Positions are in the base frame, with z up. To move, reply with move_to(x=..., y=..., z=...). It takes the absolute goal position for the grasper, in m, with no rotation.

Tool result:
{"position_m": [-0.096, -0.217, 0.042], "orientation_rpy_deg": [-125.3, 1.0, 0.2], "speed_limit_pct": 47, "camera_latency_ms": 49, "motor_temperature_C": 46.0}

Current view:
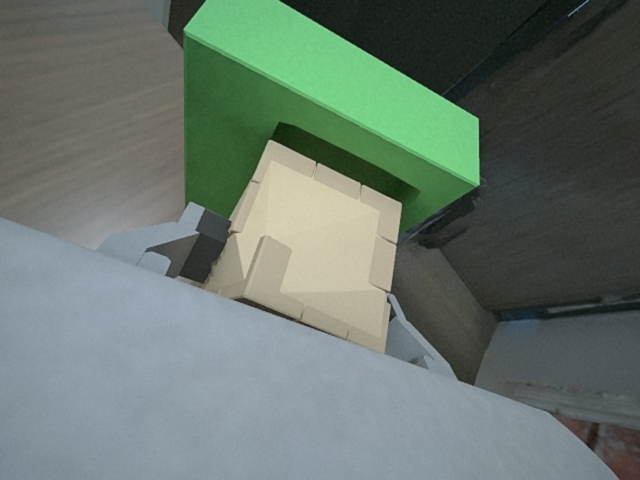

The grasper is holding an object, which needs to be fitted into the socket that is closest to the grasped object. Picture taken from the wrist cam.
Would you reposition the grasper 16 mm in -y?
move_to(x=-0.096, y=-0.233, z=0.042)
